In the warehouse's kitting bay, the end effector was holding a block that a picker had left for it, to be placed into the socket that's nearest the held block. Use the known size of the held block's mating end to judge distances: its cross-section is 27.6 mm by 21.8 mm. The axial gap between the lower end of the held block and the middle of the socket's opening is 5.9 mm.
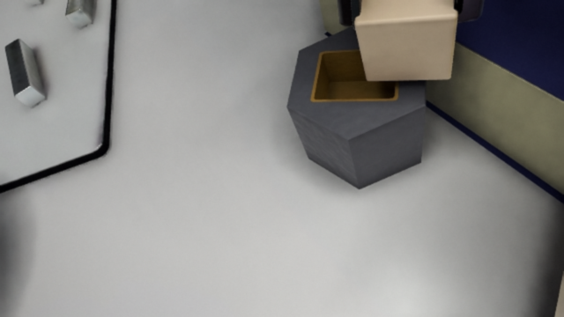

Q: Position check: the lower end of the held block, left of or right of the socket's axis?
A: right

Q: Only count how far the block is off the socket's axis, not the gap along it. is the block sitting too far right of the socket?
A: yes

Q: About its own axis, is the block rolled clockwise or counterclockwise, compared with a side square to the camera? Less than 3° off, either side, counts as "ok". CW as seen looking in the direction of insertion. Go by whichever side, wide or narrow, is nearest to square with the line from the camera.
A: ok

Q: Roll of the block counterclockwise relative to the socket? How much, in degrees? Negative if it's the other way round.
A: 0

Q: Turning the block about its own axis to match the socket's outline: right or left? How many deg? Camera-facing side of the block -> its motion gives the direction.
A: 0°

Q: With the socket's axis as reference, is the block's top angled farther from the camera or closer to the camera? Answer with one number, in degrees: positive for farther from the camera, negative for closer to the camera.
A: -6

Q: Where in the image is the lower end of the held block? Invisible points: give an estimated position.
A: x=408, y=55

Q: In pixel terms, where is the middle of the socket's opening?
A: x=355, y=74

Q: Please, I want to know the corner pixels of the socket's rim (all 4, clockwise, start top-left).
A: x=322, y=53, x=397, y=49, x=394, y=98, x=313, y=99

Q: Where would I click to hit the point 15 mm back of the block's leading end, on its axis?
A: x=409, y=24

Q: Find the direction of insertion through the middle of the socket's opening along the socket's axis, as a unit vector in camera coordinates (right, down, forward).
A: [0.26, 0.49, 0.83]

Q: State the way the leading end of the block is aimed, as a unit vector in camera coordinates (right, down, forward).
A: [0.28, 0.40, 0.87]

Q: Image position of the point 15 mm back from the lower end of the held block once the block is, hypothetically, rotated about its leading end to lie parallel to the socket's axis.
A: x=409, y=21

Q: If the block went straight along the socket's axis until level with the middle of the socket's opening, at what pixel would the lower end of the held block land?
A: x=408, y=66
